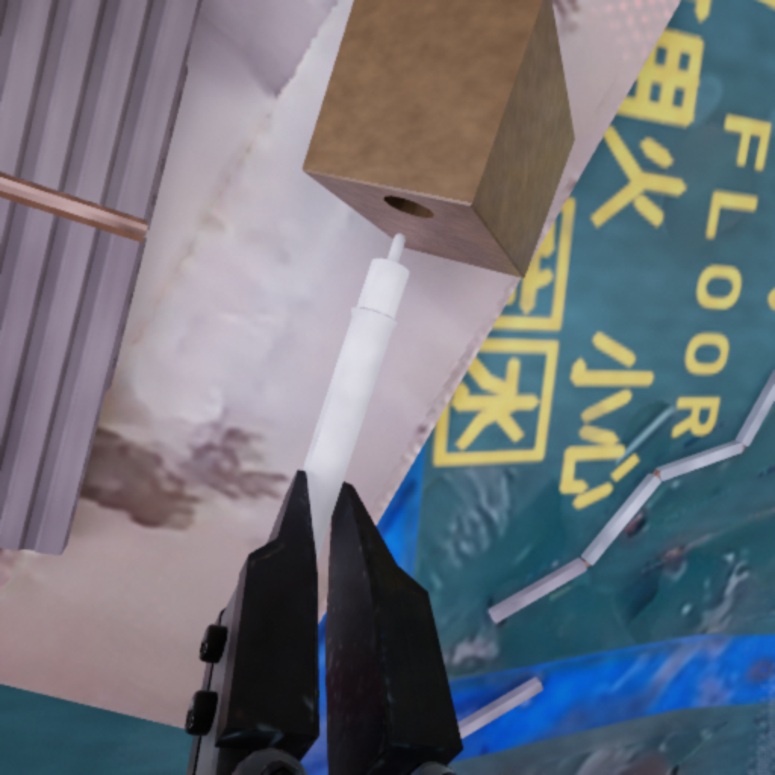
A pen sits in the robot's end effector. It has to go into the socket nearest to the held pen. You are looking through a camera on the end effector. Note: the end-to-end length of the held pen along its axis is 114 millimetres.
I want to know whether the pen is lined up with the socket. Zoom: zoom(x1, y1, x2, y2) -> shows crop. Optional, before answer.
zoom(300, 130, 560, 390)
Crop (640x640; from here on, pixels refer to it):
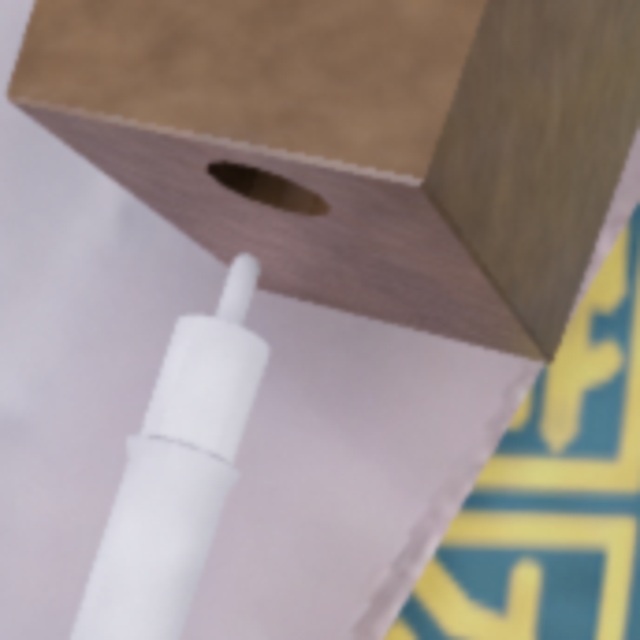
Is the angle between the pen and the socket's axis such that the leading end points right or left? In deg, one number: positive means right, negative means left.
0
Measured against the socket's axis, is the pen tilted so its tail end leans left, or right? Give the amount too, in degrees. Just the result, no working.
0°
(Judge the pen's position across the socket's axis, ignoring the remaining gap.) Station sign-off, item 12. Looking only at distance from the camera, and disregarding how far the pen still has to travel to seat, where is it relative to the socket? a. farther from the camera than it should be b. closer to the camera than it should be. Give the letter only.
a
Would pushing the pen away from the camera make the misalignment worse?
Yes
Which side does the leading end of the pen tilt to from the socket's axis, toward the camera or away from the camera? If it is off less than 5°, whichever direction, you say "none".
away
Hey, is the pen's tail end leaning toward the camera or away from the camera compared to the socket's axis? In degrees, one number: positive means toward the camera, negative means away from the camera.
9
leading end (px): (250, 255)
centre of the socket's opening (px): (268, 189)
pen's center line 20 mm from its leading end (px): (187, 446)
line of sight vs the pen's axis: 70°
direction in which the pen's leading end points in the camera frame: [0.31, -0.95, 0.05]
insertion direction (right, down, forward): [0.32, -0.94, -0.10]
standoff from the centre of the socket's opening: 5.3 mm
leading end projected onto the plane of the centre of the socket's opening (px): (267, 202)
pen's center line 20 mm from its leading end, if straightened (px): (185, 449)
